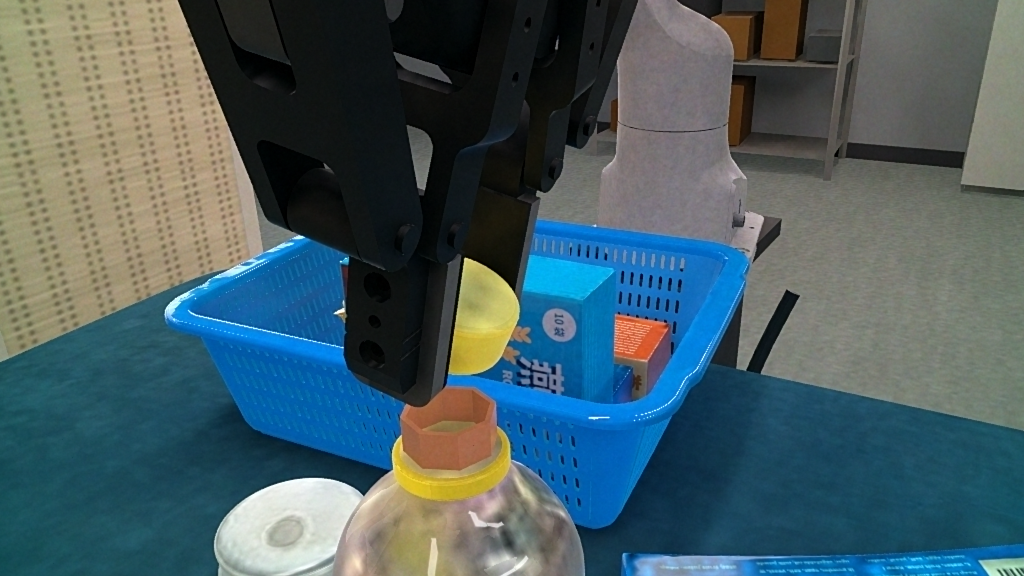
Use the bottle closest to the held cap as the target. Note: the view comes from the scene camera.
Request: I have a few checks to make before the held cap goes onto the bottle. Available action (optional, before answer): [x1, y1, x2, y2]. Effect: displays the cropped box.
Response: [330, 270, 560, 500]
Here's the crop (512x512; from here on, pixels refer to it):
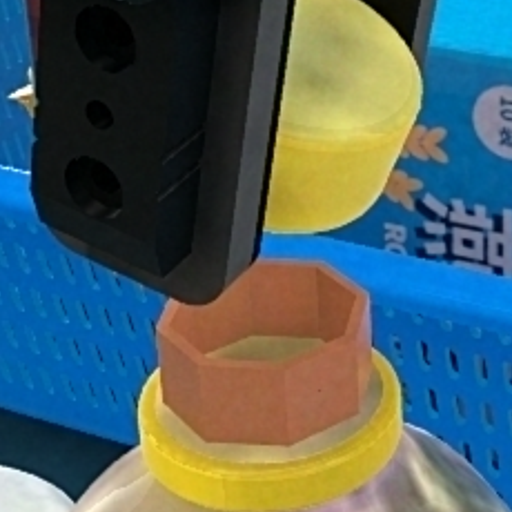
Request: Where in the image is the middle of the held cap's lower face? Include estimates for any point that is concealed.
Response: [252, 142]
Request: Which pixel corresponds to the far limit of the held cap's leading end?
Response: [257, 60]
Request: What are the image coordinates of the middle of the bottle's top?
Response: [263, 310]
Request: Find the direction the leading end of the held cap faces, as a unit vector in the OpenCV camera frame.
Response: [-0.34, 0.77, 0.54]
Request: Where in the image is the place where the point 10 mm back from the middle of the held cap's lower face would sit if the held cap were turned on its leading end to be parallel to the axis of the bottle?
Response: [246, 56]
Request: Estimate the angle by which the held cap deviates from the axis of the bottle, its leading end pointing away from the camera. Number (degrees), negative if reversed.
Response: 14
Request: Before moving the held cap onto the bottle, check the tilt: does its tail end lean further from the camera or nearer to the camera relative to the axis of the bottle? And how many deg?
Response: Nearer, 14°
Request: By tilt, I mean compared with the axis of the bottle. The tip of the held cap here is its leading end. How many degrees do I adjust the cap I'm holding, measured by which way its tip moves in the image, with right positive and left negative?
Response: 20°
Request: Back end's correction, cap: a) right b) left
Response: b
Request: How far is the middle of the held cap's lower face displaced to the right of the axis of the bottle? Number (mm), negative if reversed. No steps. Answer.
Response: 0.0
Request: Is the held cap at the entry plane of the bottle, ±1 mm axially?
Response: No
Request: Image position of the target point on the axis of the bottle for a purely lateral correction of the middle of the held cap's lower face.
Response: [251, 140]
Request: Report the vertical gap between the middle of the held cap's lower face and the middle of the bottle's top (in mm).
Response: 21.3 mm
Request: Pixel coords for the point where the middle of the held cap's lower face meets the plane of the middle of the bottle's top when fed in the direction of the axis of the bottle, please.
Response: [264, 313]
